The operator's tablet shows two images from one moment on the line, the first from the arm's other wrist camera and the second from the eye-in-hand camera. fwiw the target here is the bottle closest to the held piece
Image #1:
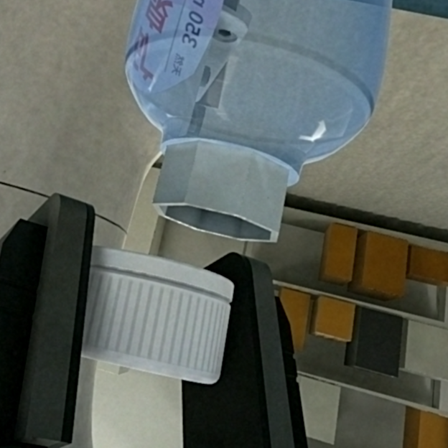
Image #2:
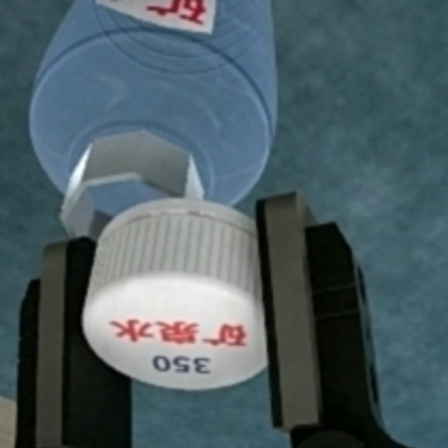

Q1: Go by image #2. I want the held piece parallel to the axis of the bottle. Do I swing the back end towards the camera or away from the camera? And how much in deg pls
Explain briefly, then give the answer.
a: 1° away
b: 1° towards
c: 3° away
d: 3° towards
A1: If it were straight, the held piece would be seen about 47° from end-on
It's seen about 50° from end-on
Its back end leans 50 - 47 = 3° away from the camera, so its leading end points towards the camera
So: d

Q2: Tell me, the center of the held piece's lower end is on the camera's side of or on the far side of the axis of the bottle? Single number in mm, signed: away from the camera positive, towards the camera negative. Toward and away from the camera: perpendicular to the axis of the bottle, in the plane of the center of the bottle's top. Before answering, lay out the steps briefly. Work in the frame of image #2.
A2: Image #2: leading end at [189, 263], bottle at [128, 226]
Image #1: leading end at [146, 266], bottle at [215, 223]
Let g be the gap along the axis, d the offset away from image #2's camera, and s the offset to the right in image #2
s ≈ 12.3 mm
In image #2 it looks 4.1 mm out along the axis: 0.7 g + 0.71 d - 0.05 s = 4.1
In image #1 it looks 10.9 mm out along the axis: 0.98 g - 0.08 d - 0.17 s = 10.9
Solving: g = 12.8 mm, d = -5.9 mm
So: -5.9
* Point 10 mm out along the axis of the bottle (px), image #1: [204, 272]
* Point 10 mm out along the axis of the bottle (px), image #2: [120, 263]
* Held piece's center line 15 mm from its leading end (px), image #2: [180, 333]
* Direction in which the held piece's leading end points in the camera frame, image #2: [0.10, -0.79, 0.60]
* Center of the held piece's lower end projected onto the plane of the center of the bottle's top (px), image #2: [195, 215]
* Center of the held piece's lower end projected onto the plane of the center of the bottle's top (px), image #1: [163, 201]

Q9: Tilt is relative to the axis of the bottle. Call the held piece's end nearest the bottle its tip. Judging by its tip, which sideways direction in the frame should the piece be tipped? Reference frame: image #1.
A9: Right
